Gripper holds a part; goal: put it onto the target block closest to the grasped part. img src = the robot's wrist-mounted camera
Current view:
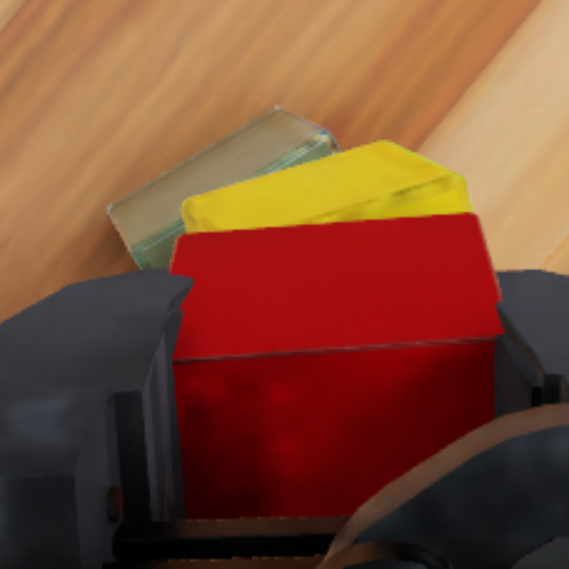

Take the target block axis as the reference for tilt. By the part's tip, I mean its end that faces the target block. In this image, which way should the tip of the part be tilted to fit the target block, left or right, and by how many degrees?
Left, 15 degrees
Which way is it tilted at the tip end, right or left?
right
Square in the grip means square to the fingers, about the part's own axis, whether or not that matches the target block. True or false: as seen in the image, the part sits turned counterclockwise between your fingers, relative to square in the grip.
True
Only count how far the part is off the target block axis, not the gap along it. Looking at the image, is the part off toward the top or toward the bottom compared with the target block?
It's off toward the top of the image.
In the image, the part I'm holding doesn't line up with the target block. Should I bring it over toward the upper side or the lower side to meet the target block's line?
lower
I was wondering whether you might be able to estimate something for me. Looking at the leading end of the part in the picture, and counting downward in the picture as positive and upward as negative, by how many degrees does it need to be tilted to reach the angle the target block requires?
+9°
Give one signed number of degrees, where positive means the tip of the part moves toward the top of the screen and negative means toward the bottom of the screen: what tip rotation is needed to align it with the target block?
-9
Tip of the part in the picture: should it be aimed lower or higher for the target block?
lower
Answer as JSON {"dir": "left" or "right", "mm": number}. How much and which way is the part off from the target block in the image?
{"dir": "left", "mm": 8.3}
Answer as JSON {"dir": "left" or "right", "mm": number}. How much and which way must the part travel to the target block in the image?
{"dir": "right", "mm": 8.3}
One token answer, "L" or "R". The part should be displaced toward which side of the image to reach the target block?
R
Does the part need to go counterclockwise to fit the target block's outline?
Yes
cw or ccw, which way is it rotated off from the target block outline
cw
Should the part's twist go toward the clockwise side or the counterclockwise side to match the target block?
counterclockwise
